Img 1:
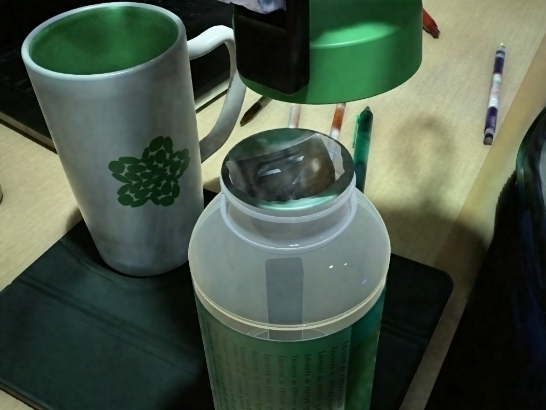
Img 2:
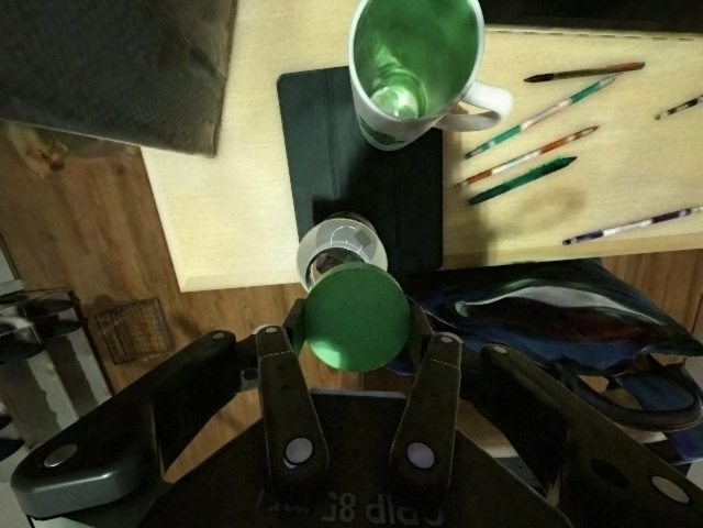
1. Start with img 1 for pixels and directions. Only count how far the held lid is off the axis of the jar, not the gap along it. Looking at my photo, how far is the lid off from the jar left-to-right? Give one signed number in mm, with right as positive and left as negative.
+14.2 mm
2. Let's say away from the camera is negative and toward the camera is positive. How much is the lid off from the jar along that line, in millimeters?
-7.7 mm
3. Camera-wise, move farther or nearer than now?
Nearer
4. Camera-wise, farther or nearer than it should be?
Farther
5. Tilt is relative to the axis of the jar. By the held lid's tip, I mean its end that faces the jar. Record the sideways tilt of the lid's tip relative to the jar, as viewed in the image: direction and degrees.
Right, 4°
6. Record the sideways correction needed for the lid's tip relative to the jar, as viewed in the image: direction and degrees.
Left, 4°
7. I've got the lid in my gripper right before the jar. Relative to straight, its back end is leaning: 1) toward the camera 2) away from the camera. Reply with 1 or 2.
2
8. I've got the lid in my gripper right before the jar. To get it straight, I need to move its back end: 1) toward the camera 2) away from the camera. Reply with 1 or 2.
1
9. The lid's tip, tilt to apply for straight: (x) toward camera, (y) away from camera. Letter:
y
